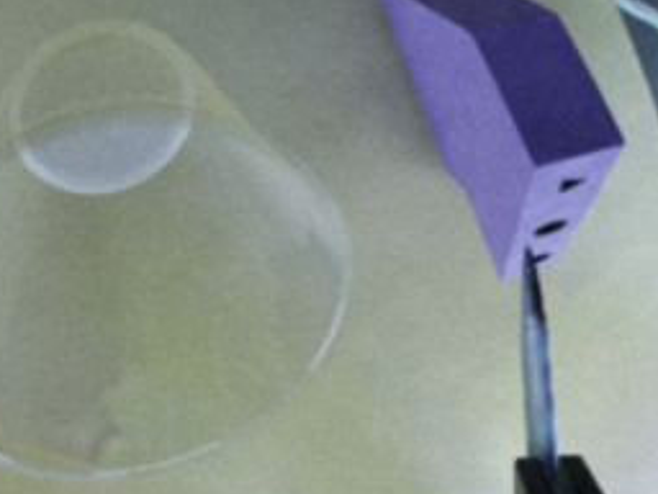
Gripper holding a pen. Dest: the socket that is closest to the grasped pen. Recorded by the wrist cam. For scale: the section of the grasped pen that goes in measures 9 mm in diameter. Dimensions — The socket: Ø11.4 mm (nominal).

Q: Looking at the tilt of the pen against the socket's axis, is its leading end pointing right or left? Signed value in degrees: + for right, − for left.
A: +14

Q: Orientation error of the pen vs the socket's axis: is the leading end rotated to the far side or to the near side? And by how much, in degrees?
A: 17 degrees to the far side
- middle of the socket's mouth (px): [550, 228]
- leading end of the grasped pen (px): [527, 244]
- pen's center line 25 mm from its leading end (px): [533, 317]
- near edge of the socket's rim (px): [549, 223]
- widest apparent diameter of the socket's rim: 35 px
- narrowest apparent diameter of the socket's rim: 9 px
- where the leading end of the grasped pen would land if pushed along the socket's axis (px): [523, 236]
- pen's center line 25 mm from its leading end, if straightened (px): [555, 318]
